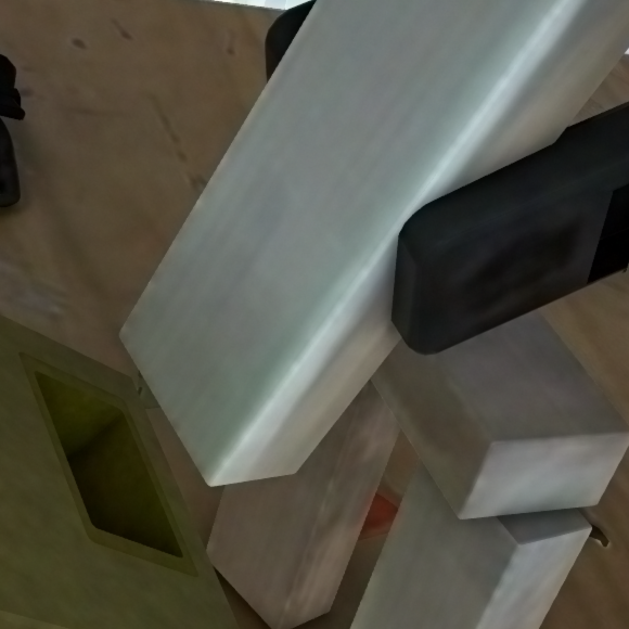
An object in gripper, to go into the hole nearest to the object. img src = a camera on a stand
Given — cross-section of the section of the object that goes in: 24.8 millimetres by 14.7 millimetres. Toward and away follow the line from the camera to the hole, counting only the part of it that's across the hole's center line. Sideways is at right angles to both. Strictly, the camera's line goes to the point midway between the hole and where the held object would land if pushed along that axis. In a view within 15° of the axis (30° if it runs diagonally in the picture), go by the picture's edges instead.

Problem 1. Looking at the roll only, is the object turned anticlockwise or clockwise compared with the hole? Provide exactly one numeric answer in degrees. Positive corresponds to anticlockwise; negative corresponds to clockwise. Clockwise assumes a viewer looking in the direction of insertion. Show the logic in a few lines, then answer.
Across its leading end, its midline runs from (161, 332) to (253, 482)
Matched to the hole, that would run from (178, 332) to (235, 483)
So it's rolled about 12° anticlockwise
=> 12
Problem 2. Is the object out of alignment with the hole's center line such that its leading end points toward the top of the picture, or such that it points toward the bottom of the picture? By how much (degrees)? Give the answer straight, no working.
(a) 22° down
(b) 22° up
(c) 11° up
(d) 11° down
d
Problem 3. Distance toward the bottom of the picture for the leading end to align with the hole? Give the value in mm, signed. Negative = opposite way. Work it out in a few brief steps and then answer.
Leading end at (206, 405), hole at (108, 464)
Gap along the axis ≈ 16.1 mm
Pushed straight in, it lands at (120, 482)
Its miss has a component of 21.8 px toward the bottom of the picture
Scale that way ≈ 7.75 px/mm
Offset = 21.8 / 7.75 = 2.8 mm
=> -2.8
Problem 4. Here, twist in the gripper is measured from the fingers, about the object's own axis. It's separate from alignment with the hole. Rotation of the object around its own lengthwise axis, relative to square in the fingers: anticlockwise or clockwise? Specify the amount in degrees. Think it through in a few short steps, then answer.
Across its leading end, its midline runs from (161, 332) to (253, 482)
Square in the fingers, that would run from (164, 331) to (249, 483)
So it's rolled about 2° anticlockwise
=> anticlockwise, 2°
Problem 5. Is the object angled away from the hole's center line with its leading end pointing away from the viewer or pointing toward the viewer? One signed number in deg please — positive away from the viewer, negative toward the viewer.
18
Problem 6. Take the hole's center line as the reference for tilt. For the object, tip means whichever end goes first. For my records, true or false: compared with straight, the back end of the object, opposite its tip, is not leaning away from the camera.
True
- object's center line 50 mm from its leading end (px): (418, 93)
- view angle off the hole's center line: 65°
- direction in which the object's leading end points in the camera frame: [-0.50, 0.58, 0.64]
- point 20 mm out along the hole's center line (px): (215, 366)
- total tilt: 21°
